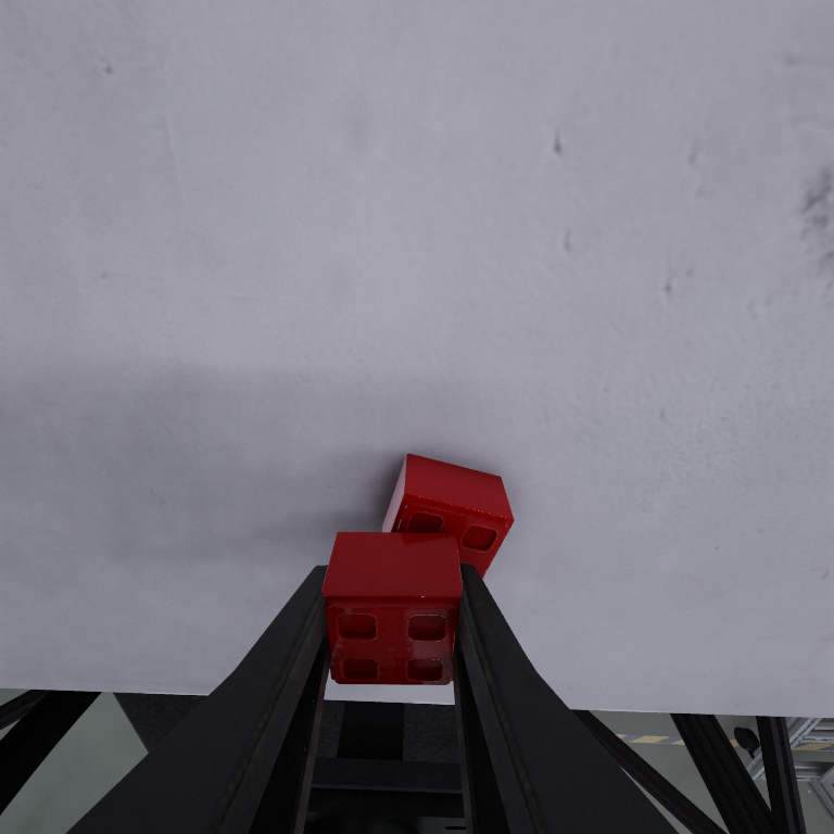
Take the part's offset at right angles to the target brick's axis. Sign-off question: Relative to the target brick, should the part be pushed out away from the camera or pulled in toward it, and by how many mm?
In toward the camera, 5 mm
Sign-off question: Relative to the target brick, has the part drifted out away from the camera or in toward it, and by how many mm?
Out away from the camera, 5 mm
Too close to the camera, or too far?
Too far.
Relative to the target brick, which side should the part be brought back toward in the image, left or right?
Right
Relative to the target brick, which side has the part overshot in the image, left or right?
Left
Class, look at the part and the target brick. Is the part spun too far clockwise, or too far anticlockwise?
anticlockwise
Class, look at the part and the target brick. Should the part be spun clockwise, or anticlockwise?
clockwise
